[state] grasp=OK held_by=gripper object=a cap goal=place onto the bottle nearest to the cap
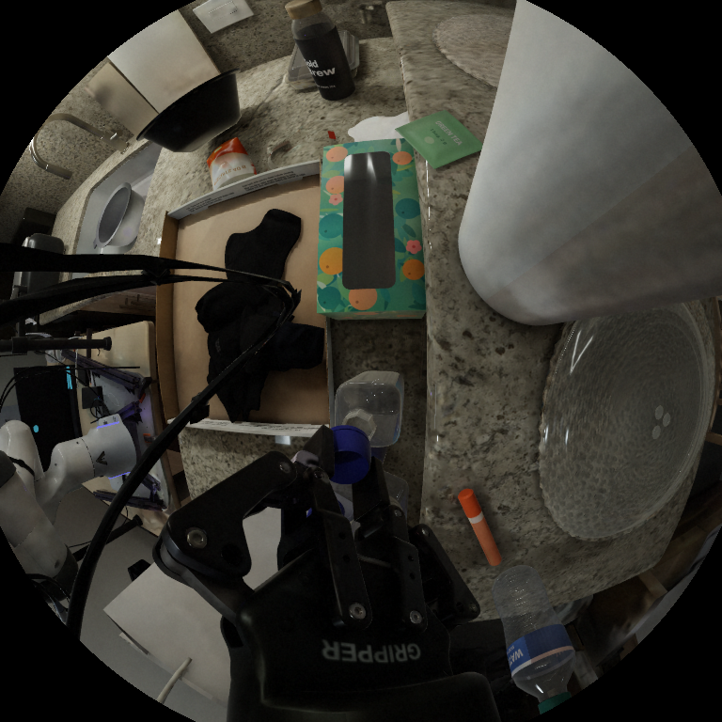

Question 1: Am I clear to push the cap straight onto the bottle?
No. Tilt the cap's tail end 15 degrees to the left and 16 degrees toward the top of the picture, pivoting on its leading end. Move the cap 2 mm toward the bottom of the picture. Then guide it straight on.
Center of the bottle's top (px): (356, 431)
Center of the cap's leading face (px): (344, 445)
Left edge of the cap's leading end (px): (318, 447)
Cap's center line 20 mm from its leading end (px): (345, 466)
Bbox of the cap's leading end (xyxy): [318, 424, 369, 465]
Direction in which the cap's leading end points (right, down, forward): [-0.09, -0.32, 0.94]
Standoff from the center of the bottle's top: 36 mm
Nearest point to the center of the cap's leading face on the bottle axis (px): (344, 448)
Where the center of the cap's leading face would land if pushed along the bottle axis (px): (355, 428)
